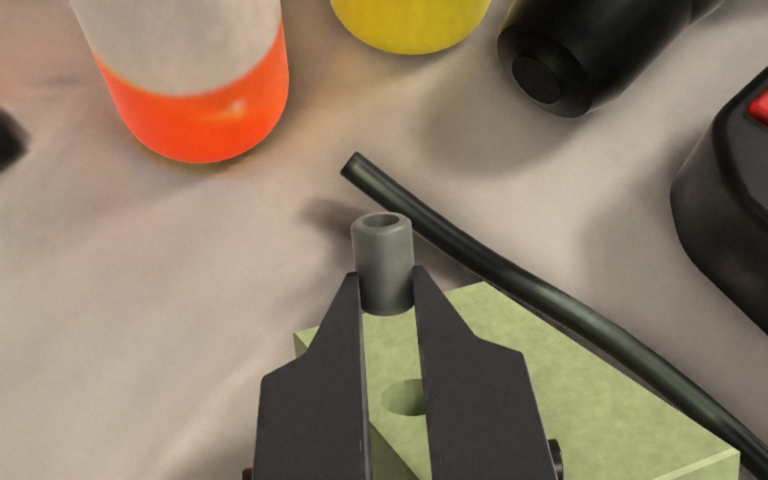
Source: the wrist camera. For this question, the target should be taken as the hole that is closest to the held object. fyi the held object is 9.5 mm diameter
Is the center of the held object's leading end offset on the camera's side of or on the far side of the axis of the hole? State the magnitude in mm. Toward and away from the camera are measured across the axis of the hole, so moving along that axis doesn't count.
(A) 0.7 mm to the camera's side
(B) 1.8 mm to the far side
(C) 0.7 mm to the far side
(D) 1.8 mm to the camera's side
D
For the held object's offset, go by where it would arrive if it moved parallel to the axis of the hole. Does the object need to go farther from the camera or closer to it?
Farther from the camera, by 1.8 mm.
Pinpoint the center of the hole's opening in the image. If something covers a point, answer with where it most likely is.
[415, 396]
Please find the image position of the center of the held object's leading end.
[388, 305]
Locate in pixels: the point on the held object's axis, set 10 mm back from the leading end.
[383, 248]
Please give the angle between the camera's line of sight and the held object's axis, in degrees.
65
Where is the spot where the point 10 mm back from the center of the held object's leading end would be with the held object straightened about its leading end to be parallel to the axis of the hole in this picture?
[383, 248]
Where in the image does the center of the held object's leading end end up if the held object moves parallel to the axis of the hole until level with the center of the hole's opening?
[396, 403]
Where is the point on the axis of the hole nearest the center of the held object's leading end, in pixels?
[408, 298]
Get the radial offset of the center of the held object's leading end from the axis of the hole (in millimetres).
3.8
